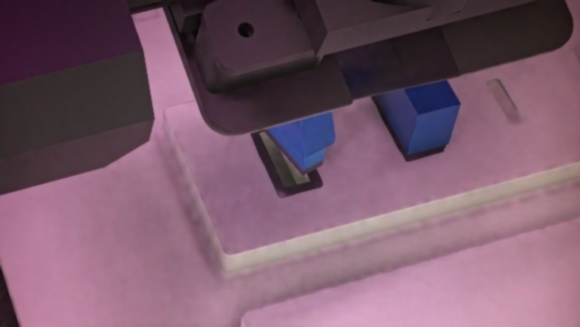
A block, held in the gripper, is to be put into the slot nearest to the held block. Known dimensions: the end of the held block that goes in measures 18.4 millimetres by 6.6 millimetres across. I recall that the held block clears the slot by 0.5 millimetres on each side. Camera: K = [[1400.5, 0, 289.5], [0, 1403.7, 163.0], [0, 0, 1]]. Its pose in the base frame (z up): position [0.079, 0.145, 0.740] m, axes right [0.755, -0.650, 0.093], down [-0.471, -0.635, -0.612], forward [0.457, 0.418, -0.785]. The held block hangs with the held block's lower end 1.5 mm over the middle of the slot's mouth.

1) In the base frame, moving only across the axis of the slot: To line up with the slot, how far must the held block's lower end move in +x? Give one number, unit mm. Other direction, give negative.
-3

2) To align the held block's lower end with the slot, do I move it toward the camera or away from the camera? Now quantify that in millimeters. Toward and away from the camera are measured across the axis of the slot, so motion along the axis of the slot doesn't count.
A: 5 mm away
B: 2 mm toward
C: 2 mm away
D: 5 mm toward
B

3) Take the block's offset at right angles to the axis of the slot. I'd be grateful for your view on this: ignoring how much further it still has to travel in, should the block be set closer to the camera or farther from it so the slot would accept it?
closer

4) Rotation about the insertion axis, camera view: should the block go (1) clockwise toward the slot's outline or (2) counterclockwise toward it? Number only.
1

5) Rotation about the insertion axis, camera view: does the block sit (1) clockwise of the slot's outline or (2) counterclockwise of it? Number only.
2

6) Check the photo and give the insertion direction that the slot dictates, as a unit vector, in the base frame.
[0.00, 0.00, -1.00]

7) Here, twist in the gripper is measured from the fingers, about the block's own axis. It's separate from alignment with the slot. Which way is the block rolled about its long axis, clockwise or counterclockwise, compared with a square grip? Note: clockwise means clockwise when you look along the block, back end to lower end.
counterclockwise

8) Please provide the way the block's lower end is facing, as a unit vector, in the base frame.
[0.01, 0.00, -1.00]

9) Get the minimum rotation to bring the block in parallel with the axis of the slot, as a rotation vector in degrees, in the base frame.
[0, 0, 0]

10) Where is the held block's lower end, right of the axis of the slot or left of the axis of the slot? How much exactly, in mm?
1 mm right

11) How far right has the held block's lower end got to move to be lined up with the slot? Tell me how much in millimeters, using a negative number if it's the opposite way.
-1
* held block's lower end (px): (291, 146)
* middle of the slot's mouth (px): (284, 155)
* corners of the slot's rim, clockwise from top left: (257, 130), (284, 124), (312, 181), (284, 188)
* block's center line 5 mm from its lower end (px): (293, 134)
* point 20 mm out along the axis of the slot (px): (291, 105)
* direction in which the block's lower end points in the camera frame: [-0.09, 0.61, 0.79]
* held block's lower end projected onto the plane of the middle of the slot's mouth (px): (291, 149)
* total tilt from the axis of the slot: 0°
